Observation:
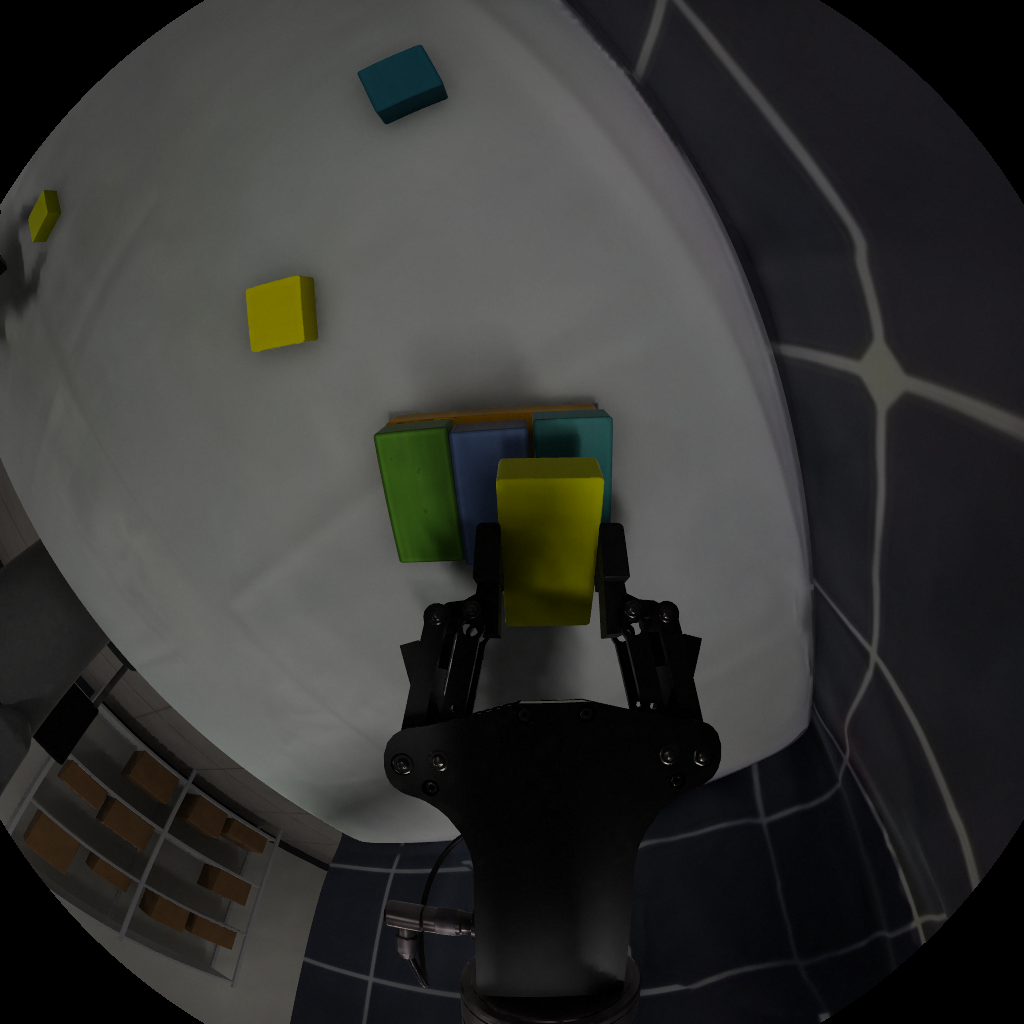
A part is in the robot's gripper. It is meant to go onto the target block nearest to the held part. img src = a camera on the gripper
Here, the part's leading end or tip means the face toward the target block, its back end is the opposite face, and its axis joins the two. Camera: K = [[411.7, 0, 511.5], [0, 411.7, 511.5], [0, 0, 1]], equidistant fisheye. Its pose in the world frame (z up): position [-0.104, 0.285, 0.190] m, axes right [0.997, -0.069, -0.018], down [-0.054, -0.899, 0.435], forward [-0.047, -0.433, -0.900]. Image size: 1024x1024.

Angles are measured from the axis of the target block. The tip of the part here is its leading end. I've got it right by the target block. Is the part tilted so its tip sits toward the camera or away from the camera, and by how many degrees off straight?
Tip toward the camera, 6°
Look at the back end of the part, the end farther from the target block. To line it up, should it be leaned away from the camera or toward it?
Toward it
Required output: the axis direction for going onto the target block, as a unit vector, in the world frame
[0.00, 0.00, -1.00]
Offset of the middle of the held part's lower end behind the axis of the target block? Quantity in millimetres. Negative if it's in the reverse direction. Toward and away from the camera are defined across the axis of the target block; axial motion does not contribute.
+0.4
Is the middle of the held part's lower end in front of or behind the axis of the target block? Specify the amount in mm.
0.4 mm behind
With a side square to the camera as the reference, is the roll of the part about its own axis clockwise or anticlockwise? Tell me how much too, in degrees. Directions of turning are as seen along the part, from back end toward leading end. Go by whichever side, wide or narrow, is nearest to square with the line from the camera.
4° clockwise
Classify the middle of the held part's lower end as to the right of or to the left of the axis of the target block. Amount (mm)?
19.9 mm right
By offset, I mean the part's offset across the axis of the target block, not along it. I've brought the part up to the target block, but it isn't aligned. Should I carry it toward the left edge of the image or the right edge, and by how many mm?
The left edge, 19.9 mm
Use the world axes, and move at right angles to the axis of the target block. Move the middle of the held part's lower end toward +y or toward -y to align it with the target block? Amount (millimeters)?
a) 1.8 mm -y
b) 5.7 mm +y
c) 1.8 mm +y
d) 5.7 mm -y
c
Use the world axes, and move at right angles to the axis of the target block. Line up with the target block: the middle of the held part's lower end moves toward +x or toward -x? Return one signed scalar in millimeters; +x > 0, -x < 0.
-19.8
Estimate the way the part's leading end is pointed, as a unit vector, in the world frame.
[0.02, 0.11, -0.99]
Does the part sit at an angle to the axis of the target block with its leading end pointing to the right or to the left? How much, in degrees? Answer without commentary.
1° right
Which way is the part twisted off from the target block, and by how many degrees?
Clockwise, 2°
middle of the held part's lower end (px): x=547, y=537
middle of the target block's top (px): x=494, y=501
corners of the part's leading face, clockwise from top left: x=498, y=457, x=597, y=456, x=585, y=599, x=507, y=600
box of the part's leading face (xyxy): [498, 456, 597, 600]
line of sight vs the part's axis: 36°
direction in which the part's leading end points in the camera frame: [0.03, -0.53, 0.85]
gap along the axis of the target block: 28.0 mm
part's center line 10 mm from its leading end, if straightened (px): x=549, y=552
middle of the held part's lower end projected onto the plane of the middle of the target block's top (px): x=543, y=503
